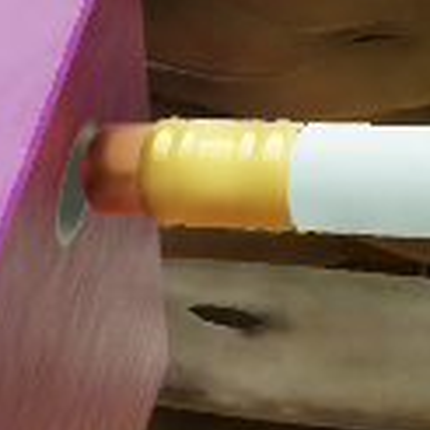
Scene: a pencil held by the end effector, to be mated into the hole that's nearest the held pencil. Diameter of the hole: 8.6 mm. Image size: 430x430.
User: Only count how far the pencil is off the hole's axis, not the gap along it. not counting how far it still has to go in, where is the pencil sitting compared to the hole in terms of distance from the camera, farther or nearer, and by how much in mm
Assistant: nearer, 2.8 mm

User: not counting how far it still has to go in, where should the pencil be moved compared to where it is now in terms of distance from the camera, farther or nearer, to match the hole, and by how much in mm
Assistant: farther, 2.8 mm

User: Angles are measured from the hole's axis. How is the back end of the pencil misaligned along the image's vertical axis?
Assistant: Tilted up

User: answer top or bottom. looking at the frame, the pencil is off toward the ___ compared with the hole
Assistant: top

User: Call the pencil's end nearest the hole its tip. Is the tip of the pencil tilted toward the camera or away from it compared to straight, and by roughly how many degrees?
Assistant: Away from the camera, 13°
